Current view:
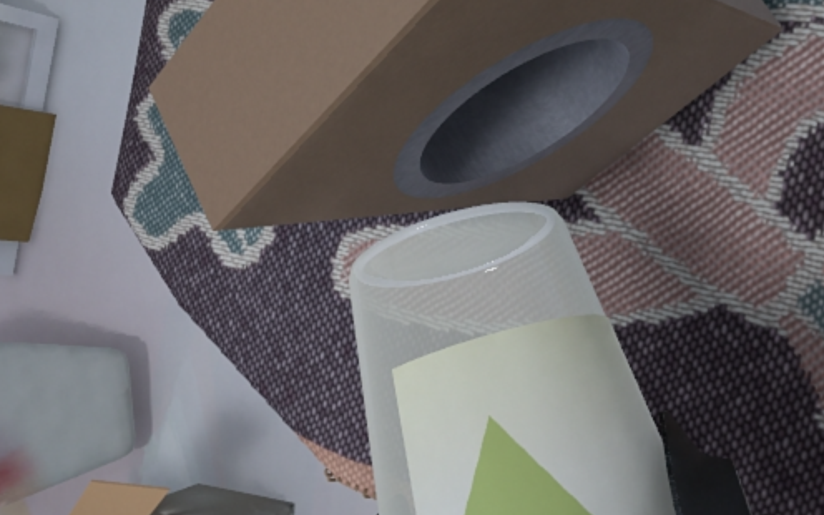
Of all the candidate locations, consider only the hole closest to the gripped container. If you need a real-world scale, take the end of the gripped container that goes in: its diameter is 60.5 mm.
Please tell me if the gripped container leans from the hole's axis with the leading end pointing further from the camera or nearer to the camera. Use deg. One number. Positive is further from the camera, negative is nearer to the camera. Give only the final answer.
3
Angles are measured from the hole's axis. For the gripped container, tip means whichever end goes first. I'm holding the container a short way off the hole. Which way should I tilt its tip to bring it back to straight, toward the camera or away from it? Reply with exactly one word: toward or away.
toward
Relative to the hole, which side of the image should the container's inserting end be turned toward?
Left
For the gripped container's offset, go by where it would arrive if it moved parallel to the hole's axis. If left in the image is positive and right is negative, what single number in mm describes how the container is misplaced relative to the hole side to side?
+33 mm
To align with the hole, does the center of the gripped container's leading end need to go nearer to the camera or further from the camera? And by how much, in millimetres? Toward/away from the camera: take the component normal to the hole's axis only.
4 mm nearer
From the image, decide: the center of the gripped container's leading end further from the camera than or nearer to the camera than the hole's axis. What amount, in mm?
4 mm further
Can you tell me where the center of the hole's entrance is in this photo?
(526, 116)
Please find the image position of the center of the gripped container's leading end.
(451, 242)
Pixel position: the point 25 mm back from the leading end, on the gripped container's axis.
(479, 336)
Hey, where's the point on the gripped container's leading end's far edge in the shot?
(471, 265)
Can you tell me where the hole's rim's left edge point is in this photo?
(423, 175)
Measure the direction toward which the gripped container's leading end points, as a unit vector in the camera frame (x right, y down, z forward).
[-0.30, -0.89, 0.34]
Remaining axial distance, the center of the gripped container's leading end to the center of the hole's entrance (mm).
18 mm
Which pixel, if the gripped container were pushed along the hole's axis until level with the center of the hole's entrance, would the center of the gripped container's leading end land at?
(419, 183)
